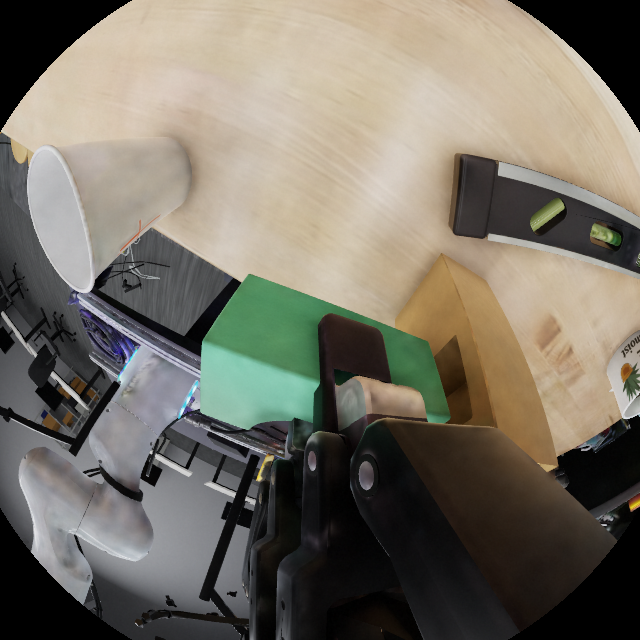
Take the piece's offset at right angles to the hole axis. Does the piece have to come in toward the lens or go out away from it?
in

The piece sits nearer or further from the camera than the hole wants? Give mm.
Further, 2.5 mm.

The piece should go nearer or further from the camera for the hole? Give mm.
Nearer, 2.5 mm.

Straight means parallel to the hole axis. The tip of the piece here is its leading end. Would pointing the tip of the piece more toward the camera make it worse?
No

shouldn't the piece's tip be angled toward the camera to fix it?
yes

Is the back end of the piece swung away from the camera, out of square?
No

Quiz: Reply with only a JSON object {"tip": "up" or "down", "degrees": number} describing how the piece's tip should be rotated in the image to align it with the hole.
{"tip": "down", "degrees": 3}

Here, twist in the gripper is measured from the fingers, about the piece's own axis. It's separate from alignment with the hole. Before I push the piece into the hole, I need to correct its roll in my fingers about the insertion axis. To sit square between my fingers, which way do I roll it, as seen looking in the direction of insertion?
Clockwise

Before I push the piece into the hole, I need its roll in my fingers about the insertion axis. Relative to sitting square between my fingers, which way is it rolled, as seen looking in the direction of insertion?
Counterclockwise

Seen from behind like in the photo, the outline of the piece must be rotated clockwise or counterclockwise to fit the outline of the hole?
clockwise

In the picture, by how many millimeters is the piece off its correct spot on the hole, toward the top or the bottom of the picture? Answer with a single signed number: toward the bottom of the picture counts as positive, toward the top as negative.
+4.9 mm

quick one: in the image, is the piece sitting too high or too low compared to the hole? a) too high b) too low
b
